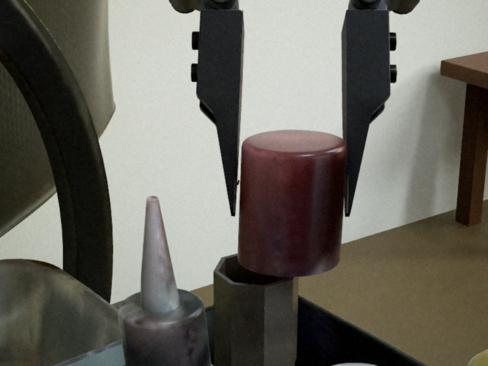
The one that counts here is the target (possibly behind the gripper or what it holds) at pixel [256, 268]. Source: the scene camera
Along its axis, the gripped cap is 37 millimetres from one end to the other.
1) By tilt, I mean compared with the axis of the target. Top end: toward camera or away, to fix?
toward
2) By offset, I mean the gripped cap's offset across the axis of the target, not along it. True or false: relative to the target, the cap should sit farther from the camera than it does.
True
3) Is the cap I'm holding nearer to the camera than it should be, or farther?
It's nearer than it should be.
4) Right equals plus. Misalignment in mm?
10 mm
